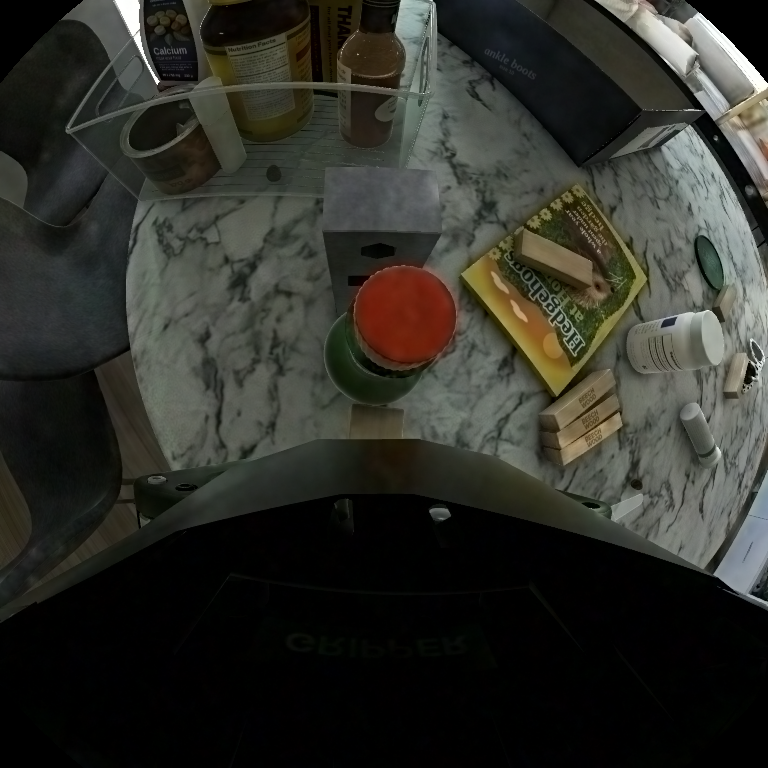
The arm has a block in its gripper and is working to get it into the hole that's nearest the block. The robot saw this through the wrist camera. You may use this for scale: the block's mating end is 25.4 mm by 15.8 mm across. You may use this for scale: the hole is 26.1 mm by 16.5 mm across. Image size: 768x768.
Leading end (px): [375, 407]
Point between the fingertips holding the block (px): [373, 469]
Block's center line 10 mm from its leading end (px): [374, 428]
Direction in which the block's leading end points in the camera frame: [0.08, -0.98, 0.21]
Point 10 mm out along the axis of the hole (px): [373, 299]
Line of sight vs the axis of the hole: 70.9°
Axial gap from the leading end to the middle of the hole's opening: 65.3 mm
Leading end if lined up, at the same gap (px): [375, 407]
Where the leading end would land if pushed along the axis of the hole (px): [372, 277]
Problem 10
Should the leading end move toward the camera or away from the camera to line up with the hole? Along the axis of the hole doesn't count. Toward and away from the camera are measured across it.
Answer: Away
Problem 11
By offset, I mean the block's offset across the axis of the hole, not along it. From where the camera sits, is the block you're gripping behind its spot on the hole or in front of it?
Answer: In front
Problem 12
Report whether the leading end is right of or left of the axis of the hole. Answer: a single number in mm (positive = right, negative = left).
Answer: 0.1
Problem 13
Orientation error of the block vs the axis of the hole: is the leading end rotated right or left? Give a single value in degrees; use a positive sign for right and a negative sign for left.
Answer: 6.3
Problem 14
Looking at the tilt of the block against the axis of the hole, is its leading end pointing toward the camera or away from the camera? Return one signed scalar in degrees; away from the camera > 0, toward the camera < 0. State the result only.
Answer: 10.4
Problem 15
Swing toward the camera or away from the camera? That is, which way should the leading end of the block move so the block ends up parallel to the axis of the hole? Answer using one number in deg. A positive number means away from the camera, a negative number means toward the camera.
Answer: -10.4
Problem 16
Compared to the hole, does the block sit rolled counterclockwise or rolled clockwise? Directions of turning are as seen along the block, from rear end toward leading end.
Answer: Clockwise
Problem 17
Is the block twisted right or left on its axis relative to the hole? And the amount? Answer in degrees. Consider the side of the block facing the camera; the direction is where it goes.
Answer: Right, 7.2°
